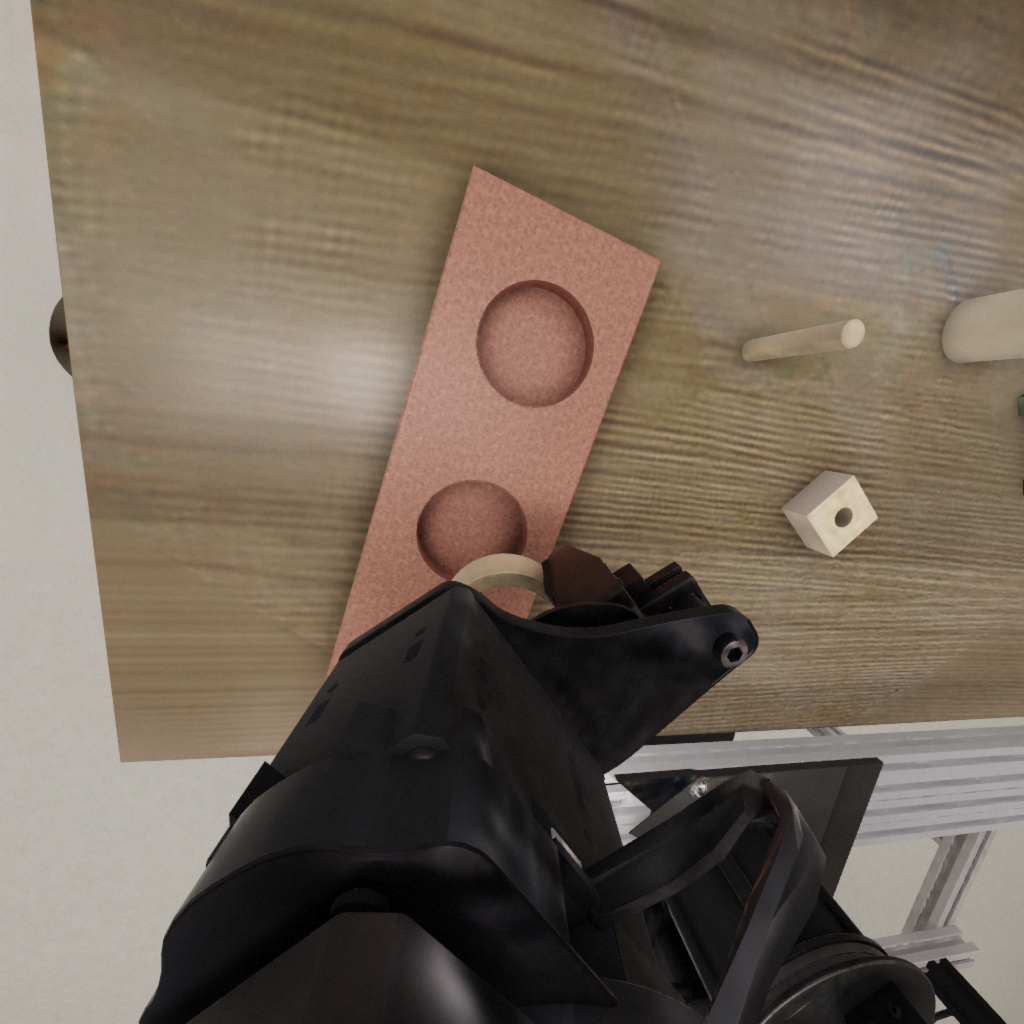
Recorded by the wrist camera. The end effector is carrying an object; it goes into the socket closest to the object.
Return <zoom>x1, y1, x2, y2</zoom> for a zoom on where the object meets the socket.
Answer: <zoom>270, 420, 600, 750</zoom>
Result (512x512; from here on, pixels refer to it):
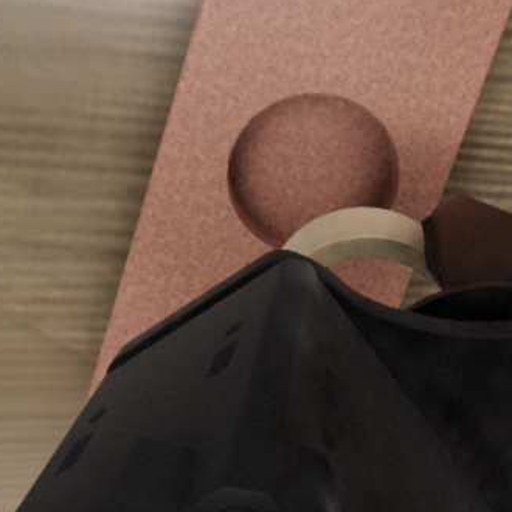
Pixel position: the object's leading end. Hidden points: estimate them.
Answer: [362, 290]
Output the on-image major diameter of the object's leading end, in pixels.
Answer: 186 px
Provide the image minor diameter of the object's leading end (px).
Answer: 162 px
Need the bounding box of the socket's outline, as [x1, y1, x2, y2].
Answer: [226, 92, 399, 256]
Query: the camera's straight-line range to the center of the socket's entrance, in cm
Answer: 17.0 cm
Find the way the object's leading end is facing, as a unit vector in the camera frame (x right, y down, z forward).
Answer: [-0.07, -0.29, 0.95]
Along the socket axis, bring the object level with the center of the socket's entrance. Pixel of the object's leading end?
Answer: [341, 233]
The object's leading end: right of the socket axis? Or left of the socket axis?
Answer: right
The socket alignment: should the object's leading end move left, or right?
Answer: left
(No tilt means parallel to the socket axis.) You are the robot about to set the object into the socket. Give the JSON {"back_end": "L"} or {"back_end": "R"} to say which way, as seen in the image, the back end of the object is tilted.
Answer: {"back_end": "L"}
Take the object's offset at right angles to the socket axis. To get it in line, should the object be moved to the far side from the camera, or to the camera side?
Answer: To the camera side, 17.4 mm.
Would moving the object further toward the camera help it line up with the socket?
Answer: Yes
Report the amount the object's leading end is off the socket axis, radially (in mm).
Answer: 17.5 mm
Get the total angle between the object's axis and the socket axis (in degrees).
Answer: 7°
